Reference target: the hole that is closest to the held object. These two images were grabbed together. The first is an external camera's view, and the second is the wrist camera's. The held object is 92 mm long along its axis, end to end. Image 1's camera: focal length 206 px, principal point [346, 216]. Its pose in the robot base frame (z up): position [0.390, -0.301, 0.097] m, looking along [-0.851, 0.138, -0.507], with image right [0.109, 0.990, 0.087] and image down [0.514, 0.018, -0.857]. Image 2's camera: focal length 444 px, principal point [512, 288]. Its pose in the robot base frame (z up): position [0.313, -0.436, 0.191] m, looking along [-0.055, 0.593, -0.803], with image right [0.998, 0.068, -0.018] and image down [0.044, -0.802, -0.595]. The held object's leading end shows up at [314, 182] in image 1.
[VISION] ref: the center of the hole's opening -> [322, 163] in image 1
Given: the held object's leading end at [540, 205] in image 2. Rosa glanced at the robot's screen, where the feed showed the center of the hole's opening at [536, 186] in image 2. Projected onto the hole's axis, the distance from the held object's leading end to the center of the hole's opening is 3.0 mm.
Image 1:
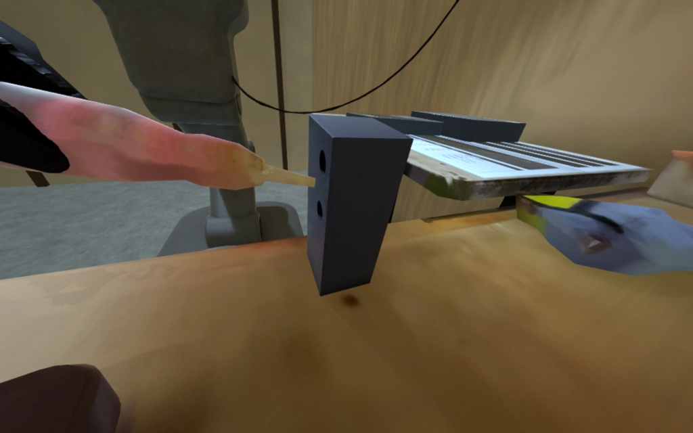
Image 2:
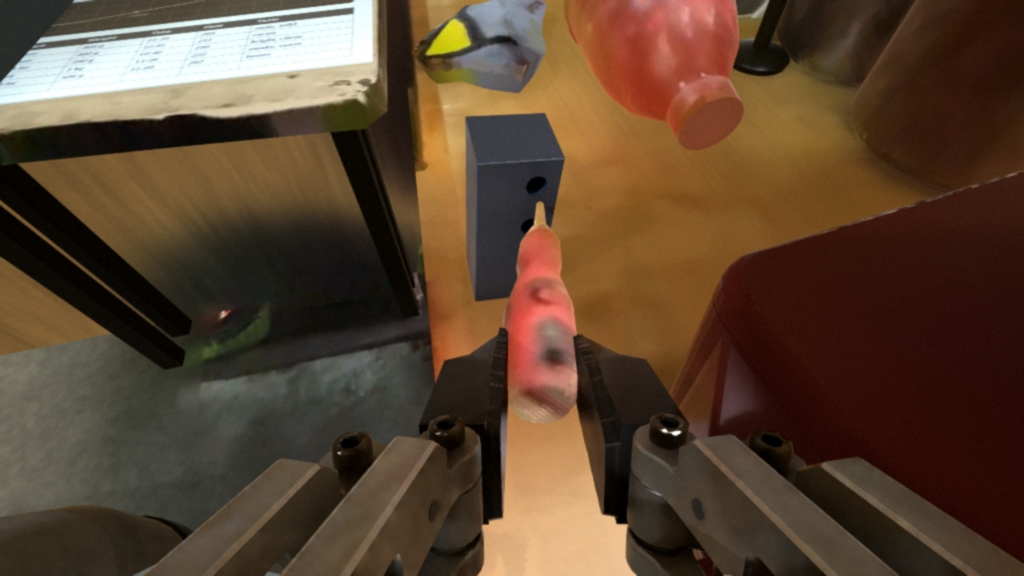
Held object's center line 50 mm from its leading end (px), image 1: [163, 157]
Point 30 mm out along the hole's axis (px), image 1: [233, 165]
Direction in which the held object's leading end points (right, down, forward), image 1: [0.96, 0.12, 0.25]
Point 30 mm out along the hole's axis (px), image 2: [556, 241]
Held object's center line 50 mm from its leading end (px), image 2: [542, 293]
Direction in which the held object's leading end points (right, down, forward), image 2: [0.03, -0.71, 0.71]
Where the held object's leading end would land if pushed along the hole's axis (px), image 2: [538, 200]
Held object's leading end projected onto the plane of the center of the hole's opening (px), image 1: [322, 182]

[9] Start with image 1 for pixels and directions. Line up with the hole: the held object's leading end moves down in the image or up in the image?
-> Up

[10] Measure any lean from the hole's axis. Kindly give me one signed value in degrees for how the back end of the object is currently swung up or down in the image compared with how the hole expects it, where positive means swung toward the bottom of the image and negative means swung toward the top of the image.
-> -12°

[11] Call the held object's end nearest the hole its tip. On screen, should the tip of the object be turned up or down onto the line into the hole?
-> up

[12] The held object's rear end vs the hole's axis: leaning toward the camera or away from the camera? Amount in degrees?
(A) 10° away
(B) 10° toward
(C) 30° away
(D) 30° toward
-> A

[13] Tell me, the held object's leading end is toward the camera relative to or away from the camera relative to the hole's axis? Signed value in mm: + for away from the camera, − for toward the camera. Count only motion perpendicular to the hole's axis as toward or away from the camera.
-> +2

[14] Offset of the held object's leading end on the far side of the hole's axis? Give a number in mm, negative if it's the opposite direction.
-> +2

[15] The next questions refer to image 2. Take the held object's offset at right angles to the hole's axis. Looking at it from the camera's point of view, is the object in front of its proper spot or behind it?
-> behind

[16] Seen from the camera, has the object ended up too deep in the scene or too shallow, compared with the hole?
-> Too deep
